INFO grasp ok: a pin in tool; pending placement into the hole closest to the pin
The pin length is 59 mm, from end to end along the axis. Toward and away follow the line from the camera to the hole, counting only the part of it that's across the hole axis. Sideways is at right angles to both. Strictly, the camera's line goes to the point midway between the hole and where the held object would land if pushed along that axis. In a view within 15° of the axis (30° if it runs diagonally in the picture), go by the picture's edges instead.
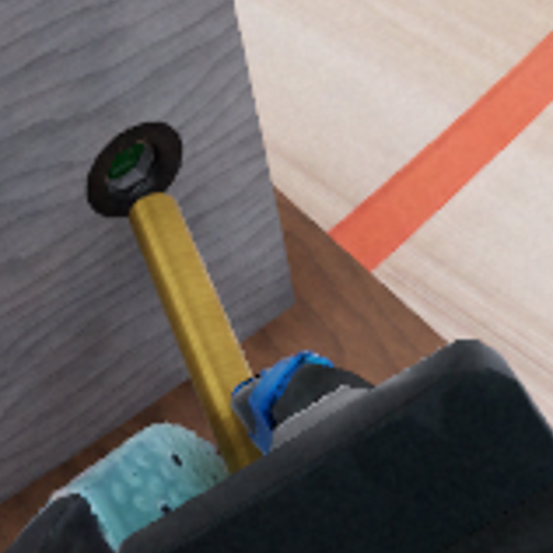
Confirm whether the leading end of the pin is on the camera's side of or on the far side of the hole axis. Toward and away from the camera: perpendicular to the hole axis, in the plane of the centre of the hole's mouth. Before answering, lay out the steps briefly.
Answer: Leading end at [151, 209], hole at [135, 170]
Gap along the axis ≈ 5.6 mm
Pushed straight in, it lands at [133, 189]
Its miss has a component of 12.7 px away from the camera
Scale that way ≈ 4.12 px/mm
Offset = 12.7 / 4.12 = 3.1 mm
Final answer: Far side
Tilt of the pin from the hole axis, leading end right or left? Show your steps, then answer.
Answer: Leading end at [151, 209]
30 mm back along its center line: [214, 359]
If it were straight, that would be at [264, 332]
The difference has a component of 55.1 px left
At about 7.18 px/mm, that's 55.1 / 7.18 = 7.7 mm
Its tail end leans asin(7.7 / 30) = 15° that way, so its leading end points right
Final answer: Right
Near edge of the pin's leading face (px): [140, 196]
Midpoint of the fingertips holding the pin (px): [248, 413]
